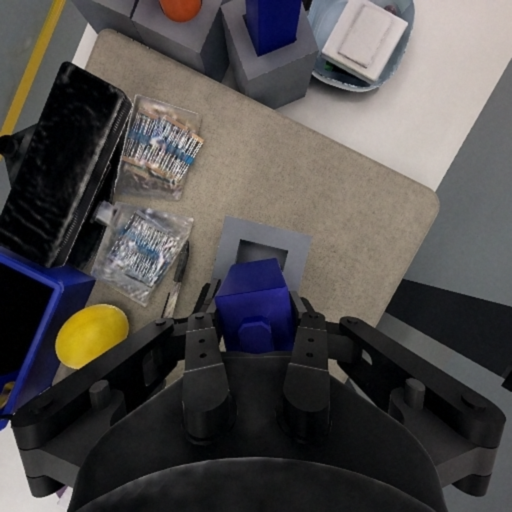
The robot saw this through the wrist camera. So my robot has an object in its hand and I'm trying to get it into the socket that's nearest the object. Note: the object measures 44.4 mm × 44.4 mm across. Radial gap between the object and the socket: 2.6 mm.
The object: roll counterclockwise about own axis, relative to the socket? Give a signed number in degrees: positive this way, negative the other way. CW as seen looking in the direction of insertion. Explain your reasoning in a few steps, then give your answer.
Across its leading end, its midline runs from [235, 286] to [280, 279]
Matched to the socket, that would run from [235, 277] to [279, 287]
So it's rolled about 23° counterclockwise
Answer: 23
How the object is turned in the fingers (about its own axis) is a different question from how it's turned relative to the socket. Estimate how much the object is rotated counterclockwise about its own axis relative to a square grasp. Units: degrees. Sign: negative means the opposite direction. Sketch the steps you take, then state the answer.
Across its leading end, its midline runs from [235, 286] to [280, 279]
Square in the fingers, that would run from [235, 282] to [280, 282]
So it's rolled about 9° counterclockwise
Answer: 9
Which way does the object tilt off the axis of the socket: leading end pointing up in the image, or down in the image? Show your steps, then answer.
Leading end at [257, 282]
50 mm back along its center line: [257, 305]
If it were straight, that would be at [256, 296]
The difference has a component of 9.4 px down in the image
At about 1.33 px/mm, that's 9.4 / 1.33 = 7.1 mm
Its tail end leans asin(7.1 / 50) = 8° that way, so its leading end points up in the image
Answer: up
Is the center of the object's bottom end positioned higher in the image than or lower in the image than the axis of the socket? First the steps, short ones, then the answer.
Leading end at [257, 282], socket at [258, 268]
Gap along the axis ≈ 5.1 mm
Pushed straight in, it lands at [257, 281]
Its miss has a component of 13.0 px down in the image
Scale that way ≈ 0.99 px/mm
Offset = 13.0 / 0.99 = 13.1 mm
Answer: lower
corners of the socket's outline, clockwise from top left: [240, 238], [288, 250], [276, 298], [228, 286]
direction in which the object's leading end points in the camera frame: [0.02, -0.21, 0.98]
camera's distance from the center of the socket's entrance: 20.5 cm
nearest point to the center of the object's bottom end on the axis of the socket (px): [258, 269]
